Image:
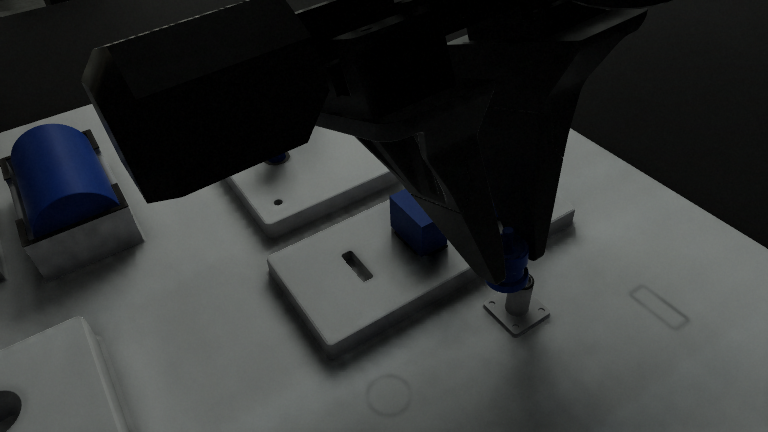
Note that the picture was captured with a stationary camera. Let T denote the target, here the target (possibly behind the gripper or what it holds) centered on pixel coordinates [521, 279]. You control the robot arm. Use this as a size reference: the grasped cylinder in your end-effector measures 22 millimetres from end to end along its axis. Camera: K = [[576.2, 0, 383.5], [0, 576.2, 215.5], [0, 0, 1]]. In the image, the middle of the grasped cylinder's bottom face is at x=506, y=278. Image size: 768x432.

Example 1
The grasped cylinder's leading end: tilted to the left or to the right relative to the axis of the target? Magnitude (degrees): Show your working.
Leading end at x=506, y=278
20 mm back along its center line: x=508, y=234
If it were straight, that would be at x=513, y=236
The difference has a component of 5.2 px to the left
At about 3.26 px/mm, that's 5.2 / 3.26 = 1.6 mm
Its back end leans asin(1.6 / 20) = 5° that way, so its leading end points to the right
=> Right, 5°
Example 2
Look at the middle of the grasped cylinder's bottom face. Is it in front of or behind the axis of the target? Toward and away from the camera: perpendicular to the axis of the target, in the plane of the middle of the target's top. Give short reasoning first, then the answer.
Leading end at x=506, y=278, target at x=521, y=279
Gap along the axis ≈ 2.6 mm
Pushed straight on, it lands at x=505, y=283
Its miss has a component of 6.4 px toward the viewer
Scale that way ≈ 2.2 px/mm
Offset = 6.4 / 2.2 = 2.9 mm
=> In front
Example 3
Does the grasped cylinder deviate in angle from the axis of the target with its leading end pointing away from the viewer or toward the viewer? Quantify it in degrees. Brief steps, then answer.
Leading end at x=506, y=278
20 mm back along its center line: x=508, y=234
If it were straight, that would be at x=513, y=236
The difference has a component of 0.7 px away from the viewer
At about 2.22 px/mm, that's 0.7 / 2.22 = 0.3 mm
Its back end leans asin(0.3 / 20) = 1° that way, so its leading end points toward the viewer
=> Toward, 1°
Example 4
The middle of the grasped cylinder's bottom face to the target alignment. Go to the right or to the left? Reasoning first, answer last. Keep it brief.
Leading end at x=506, y=278, target at x=521, y=279
Gap along the axis ≈ 2.6 mm
Pushed straight on, it lands at x=505, y=283
Its miss has a component of 15.7 px to the left
Scale that way ≈ 3.02 px/mm
Offset = 15.7 / 3.02 = 5.2 mm
=> Right
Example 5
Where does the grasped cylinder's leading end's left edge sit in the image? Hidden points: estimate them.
x=484, y=274
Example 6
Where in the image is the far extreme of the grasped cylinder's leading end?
x=509, y=262
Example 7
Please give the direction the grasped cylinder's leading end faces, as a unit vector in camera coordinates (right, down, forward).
[0.11, 0.75, 0.65]
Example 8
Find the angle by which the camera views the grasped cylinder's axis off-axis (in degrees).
43°
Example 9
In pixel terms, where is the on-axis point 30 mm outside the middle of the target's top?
x=534, y=215
